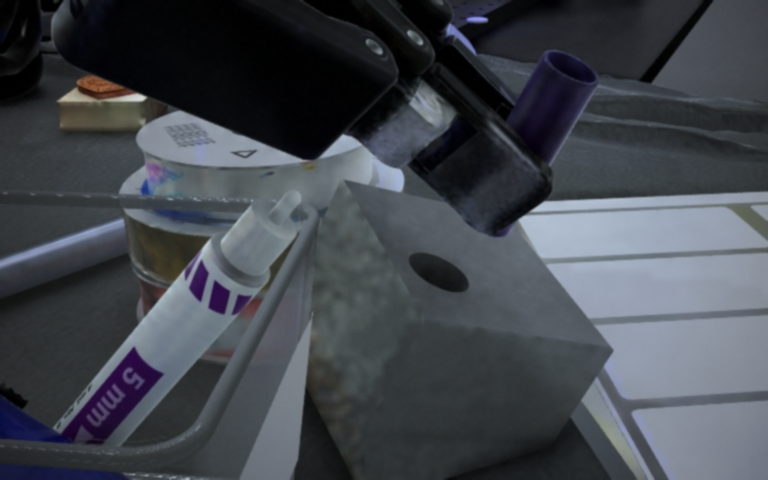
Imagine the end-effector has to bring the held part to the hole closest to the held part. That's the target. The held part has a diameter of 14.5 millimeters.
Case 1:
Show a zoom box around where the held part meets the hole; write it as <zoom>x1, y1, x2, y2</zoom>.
<zoom>290, 0, 640, 350</zoom>
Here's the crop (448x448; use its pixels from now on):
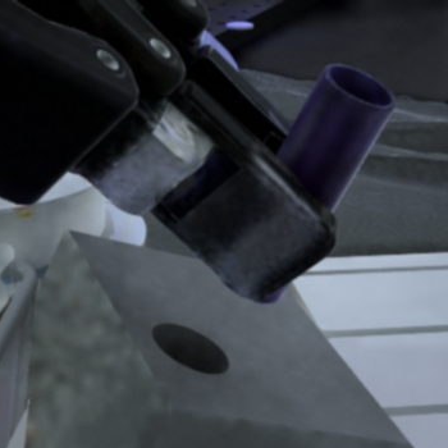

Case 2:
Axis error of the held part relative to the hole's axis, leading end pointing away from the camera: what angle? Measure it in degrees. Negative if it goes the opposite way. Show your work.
If it were straight, the held part would be seen about 69° from end-on
It's seen about 59° from end-on
Its rear end leans 69 - 59 = 10° closer to the camera, so its leading end points farther from the camera
Answer: 10

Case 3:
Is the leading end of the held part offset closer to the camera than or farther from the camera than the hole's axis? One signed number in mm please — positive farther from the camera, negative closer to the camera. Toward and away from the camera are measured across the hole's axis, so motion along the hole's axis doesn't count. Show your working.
Leading end at (249, 279), hole at (190, 348)
Gap along the axis ≈ 18.1 mm
Pushed straight in, it lands at (209, 353)
Its miss has a component of 4.0 px farther from the camera
Scale that way ≈ 2.09 px/mm
Offset = 4.0 / 2.09 = 1.9 mm
Answer: 1.9

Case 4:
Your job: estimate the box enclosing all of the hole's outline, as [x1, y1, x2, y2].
[152, 323, 228, 374]

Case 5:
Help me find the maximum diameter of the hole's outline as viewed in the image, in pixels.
85 px

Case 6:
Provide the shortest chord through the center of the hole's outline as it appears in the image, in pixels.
36 px

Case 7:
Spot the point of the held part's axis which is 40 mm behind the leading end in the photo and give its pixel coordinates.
(346, 110)

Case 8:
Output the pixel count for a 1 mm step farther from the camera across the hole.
2.1

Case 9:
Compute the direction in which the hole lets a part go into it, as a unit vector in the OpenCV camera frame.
[-0.40, 0.82, 0.42]

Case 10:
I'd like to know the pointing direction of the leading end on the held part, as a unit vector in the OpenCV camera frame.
[-0.37, 0.73, 0.57]

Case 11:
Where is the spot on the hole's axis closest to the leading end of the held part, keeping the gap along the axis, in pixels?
(230, 273)

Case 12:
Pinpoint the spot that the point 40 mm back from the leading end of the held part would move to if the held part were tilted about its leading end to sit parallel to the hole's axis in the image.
(347, 98)
